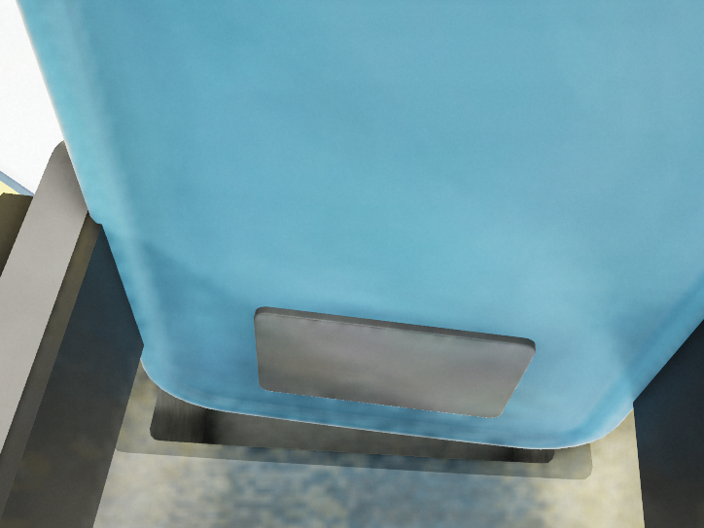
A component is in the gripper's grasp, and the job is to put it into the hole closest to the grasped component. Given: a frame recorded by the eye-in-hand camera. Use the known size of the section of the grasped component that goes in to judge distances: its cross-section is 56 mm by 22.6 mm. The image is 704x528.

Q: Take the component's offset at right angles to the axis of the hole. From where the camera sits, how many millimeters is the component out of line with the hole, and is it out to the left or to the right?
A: 3.5 mm, to the right
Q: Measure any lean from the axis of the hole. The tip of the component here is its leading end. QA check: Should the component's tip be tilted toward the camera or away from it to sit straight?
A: The tip should be tilted 1.6° toward the camera.
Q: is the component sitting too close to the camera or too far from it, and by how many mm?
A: too close to the camera, 2.4 mm
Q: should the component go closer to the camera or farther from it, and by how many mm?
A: farther from the camera, 2.4 mm
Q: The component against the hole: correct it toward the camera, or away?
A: away
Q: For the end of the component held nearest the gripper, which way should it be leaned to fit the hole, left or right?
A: left
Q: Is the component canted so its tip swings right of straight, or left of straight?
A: Left
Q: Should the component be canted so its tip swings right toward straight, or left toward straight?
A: Right
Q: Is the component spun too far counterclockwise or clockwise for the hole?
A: Clockwise
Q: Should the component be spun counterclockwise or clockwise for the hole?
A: Counterclockwise
